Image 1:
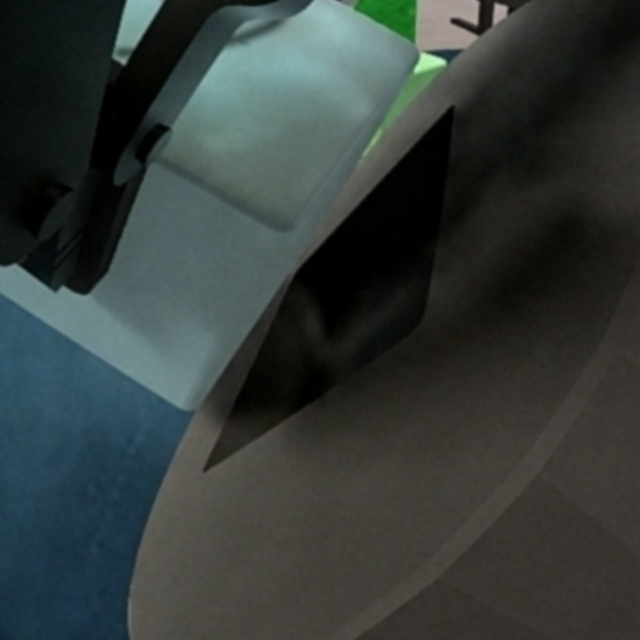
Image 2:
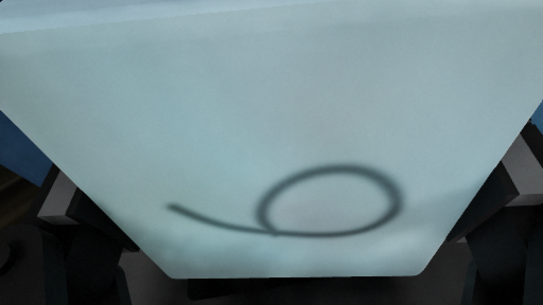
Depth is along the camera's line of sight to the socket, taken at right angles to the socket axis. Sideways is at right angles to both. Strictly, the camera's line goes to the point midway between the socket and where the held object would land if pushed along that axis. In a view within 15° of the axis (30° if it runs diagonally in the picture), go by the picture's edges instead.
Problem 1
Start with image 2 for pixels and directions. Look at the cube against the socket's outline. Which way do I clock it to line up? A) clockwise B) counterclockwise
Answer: B
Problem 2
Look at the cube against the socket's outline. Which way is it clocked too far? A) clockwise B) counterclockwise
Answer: A
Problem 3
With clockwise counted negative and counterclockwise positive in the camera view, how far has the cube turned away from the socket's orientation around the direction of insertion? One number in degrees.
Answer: -7°
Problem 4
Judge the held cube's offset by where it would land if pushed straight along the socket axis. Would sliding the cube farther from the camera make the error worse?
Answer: No
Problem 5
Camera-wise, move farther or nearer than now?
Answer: Farther
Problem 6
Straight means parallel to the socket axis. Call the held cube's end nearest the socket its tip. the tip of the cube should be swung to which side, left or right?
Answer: right
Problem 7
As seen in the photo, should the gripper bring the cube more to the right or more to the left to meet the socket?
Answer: It should bring it more to the left.
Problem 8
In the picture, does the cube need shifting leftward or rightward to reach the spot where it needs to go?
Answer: It needs shifting leftward.
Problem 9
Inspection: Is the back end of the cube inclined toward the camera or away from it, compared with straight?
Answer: The back end is inclined 7° away from the camera.
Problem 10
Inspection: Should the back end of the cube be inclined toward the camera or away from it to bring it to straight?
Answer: The back end should be inclined 7° toward the camera.
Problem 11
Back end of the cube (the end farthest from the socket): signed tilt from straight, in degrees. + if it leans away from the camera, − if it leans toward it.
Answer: 7°
